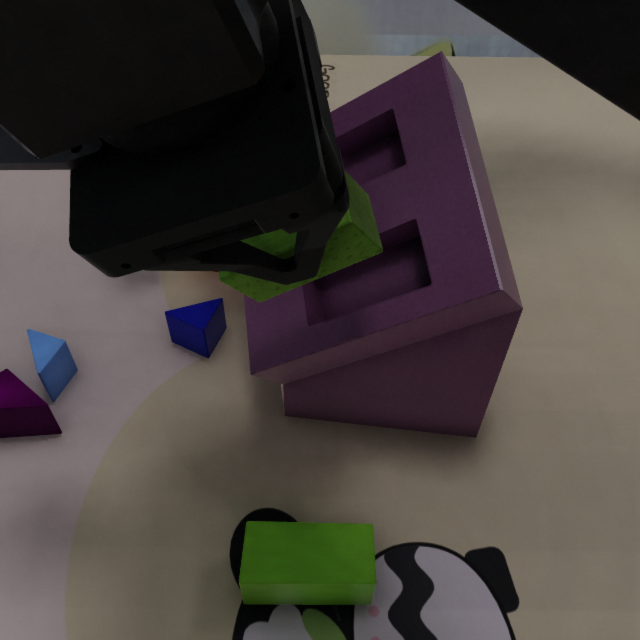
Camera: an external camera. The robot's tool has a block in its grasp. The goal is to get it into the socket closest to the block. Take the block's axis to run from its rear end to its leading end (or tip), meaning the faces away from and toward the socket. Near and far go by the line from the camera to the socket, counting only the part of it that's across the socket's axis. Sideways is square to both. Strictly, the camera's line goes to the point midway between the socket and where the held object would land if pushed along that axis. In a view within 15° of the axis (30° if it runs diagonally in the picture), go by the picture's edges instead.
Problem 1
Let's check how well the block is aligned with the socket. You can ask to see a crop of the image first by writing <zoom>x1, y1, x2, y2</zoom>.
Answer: <zoom>210, 150, 490, 430</zoom>
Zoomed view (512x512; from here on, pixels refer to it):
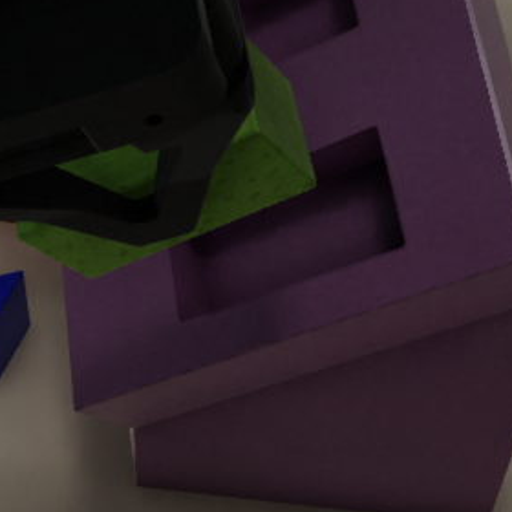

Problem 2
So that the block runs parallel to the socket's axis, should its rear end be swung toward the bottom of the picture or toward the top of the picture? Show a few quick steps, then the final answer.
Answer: Leading end at (189,185)
10 mm back along its center line: (166,168)
If it were straight, that would be at (164,170)
The difference has a component of 2.8 px toward the top of the picture
At about 4.5 px/mm, that's 2.8 / 4.5 = 0.6 mm
Its rear end leans asin(0.6 / 10) = 3° that way, so its leading end points toward the bottom of the picture
Answer: Down

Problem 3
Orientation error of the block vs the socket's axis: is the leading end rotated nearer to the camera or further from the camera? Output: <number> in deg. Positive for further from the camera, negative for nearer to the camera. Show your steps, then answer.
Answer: If it were straight, the block would be seen about 40° from end-on
It's seen about 40° from end-on
Its rear end leans 40 - 40 = 0°
Answer: 0

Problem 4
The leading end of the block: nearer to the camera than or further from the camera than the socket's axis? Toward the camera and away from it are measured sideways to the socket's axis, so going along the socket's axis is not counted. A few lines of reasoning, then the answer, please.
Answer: Leading end at (189,185), socket at (275,228)
Gap along the axis ≈ 40.7 mm
Pushed straight in, it lands at (276,239)
Its miss has a component of 5.9 px nearer to the camera
Scale that way ≈ 3.14 px/mm
Offset = 5.9 / 3.14 = 1.9 mm
Answer: Nearer

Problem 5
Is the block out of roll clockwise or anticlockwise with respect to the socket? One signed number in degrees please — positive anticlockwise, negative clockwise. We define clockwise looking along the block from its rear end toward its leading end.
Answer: 3

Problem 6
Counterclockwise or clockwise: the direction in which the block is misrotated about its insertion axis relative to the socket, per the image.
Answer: counterclockwise

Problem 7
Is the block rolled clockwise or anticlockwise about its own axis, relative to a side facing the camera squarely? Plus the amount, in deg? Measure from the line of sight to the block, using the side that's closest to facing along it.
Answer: 36° clockwise

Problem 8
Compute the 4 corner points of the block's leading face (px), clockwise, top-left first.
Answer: (76,184), (294,80), (318,186), (88,285)

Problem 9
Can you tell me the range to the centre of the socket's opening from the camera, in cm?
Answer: 29.7 cm

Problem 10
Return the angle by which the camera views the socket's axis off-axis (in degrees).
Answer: 36

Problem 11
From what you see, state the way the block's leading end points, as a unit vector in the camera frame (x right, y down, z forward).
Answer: [0.50, 0.30, 0.81]

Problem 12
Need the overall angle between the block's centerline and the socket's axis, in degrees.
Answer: 4
